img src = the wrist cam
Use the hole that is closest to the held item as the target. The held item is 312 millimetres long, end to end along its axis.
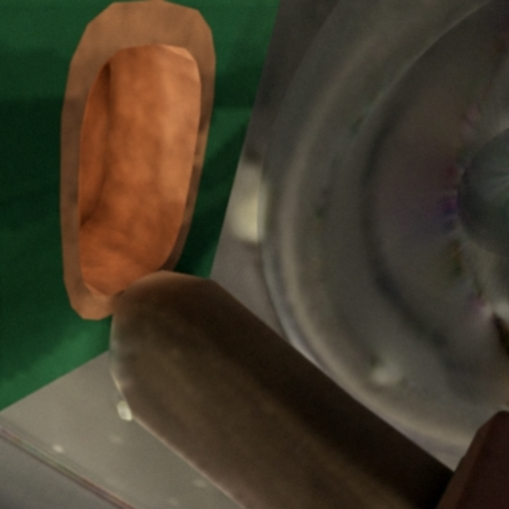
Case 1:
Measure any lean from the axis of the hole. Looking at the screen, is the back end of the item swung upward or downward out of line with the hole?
downward
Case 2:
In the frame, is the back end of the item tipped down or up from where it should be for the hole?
down
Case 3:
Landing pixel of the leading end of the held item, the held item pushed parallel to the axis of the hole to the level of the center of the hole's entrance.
(132, 320)
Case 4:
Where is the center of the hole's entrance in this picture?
(141, 186)
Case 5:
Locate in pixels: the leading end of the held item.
(134, 321)
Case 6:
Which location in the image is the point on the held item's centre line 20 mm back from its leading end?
(234, 404)
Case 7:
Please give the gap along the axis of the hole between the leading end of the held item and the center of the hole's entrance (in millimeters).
0.3 mm
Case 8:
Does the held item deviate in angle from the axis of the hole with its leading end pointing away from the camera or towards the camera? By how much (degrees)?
0 deg
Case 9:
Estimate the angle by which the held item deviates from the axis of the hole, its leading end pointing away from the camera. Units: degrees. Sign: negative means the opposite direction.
0
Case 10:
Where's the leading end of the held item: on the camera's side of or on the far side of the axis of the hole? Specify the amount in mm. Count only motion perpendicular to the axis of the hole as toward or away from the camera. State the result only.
Far side, 13.8 mm
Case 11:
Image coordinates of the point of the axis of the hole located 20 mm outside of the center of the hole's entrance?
(281, 266)
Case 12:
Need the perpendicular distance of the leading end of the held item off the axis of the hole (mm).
20.7 mm
